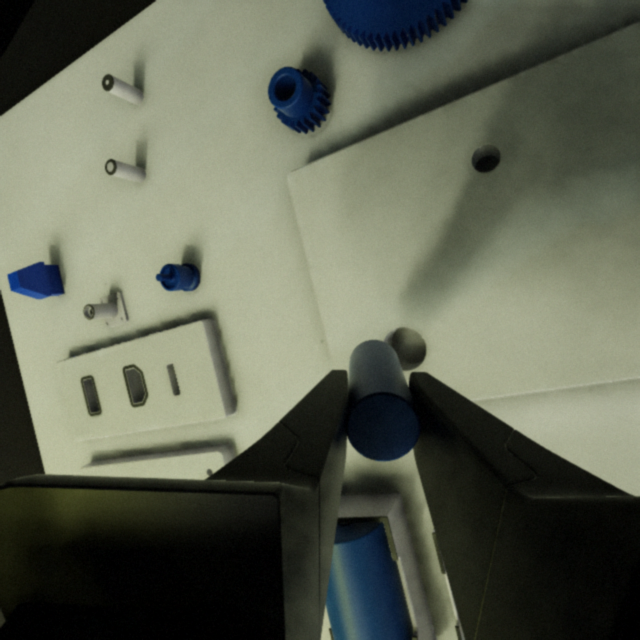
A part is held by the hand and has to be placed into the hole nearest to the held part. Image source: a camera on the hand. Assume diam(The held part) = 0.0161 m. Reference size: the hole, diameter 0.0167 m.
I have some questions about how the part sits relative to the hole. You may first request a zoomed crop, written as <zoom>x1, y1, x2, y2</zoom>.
<zoom>230, 200, 510, 480</zoom>
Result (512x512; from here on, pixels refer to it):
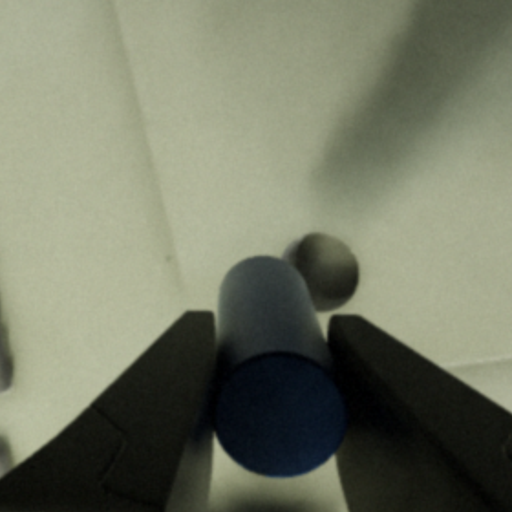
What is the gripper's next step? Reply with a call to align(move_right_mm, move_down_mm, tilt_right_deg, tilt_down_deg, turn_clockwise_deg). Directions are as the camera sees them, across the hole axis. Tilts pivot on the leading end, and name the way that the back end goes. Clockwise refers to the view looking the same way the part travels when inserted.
align(4.0, -0.7, -19, -5, 0)
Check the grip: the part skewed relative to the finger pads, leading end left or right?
Right
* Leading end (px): (262, 298)
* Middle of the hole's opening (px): (318, 272)
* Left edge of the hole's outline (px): (279, 269)
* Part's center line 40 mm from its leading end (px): (275, 386)
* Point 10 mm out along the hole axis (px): (307, 280)
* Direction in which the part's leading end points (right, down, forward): [0.08, -0.19, 0.98]
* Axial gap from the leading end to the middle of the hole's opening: 27.0 mm
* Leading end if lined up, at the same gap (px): (284, 295)
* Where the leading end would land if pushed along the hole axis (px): (299, 274)
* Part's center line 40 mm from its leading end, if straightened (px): (176, 354)
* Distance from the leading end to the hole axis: 4.0 mm
